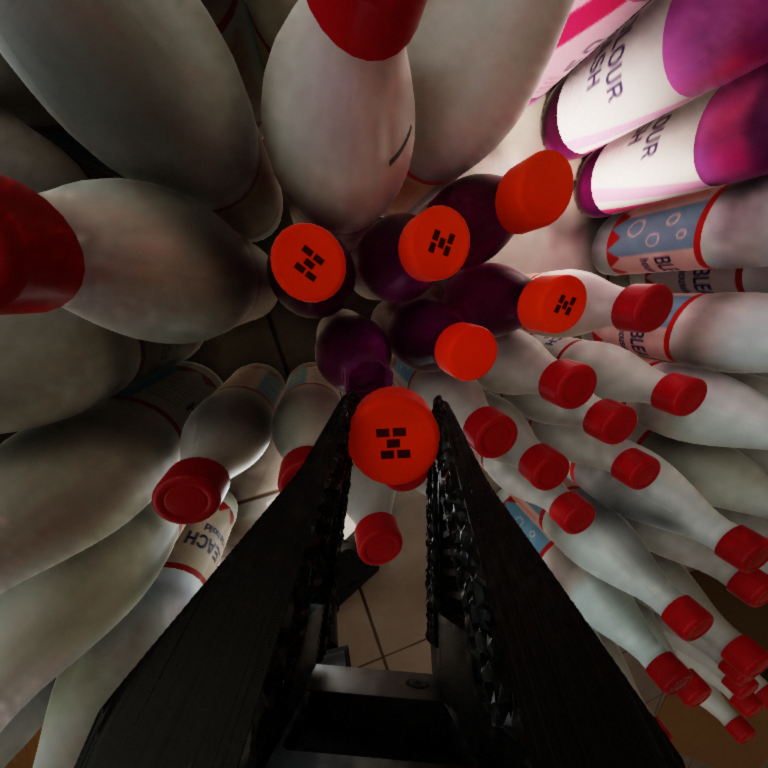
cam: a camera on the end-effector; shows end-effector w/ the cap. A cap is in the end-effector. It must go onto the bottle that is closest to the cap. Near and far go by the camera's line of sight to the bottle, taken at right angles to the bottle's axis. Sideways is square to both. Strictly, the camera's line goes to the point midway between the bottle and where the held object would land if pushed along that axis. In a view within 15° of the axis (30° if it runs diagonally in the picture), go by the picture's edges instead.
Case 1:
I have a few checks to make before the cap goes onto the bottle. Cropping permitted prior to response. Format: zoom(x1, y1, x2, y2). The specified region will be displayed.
zoom(310, 330, 470, 490)
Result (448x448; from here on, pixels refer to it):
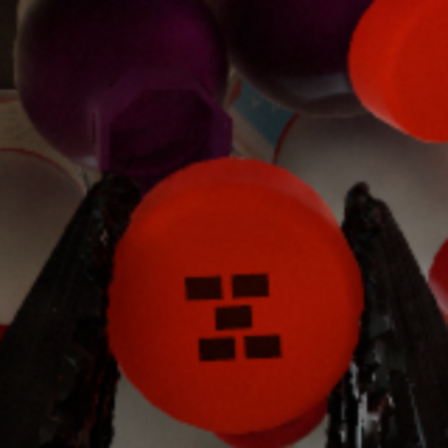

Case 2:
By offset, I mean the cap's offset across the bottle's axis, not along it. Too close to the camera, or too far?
Too far.

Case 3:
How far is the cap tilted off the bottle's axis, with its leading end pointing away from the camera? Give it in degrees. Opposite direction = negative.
15

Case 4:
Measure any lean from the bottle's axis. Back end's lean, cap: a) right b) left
b

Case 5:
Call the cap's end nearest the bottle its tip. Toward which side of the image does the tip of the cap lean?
Right
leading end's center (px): (232, 271)
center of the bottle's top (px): (167, 146)
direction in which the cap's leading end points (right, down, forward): [0.02, -0.15, 0.99]
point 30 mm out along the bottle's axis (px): (205, 213)
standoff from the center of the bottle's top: 38.0 mm
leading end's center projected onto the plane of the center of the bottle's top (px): (177, 172)
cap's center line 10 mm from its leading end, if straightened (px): (253, 311)
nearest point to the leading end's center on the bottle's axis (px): (219, 237)
